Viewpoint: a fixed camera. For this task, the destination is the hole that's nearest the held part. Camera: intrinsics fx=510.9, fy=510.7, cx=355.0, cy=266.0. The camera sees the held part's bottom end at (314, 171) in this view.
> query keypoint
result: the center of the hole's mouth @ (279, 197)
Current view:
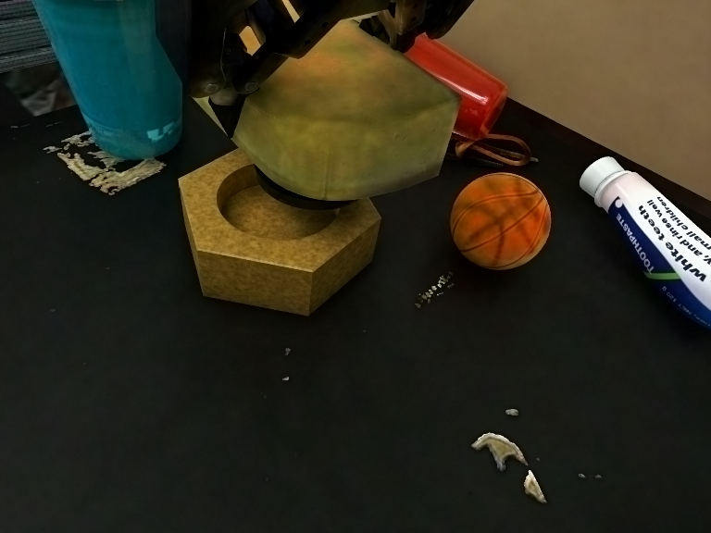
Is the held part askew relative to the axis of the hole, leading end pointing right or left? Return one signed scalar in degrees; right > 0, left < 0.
1
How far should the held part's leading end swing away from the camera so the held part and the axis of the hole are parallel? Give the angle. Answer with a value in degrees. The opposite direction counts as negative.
-1
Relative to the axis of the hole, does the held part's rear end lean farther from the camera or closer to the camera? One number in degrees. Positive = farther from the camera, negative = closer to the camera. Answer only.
-1
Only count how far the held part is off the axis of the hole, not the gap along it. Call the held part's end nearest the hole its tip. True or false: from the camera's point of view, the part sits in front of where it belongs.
False
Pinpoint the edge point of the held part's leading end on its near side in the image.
(313, 210)
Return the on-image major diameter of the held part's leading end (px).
119
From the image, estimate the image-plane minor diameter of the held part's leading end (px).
73
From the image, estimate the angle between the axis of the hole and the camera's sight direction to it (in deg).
50
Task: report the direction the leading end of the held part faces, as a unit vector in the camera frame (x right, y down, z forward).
[-0.12, 0.67, 0.74]
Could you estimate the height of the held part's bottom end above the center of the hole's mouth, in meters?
0.0131
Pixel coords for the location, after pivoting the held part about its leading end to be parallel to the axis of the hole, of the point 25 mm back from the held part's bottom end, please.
(317, 133)
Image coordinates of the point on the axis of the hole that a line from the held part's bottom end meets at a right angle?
(280, 179)
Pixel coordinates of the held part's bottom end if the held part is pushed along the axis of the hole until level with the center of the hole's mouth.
(312, 188)
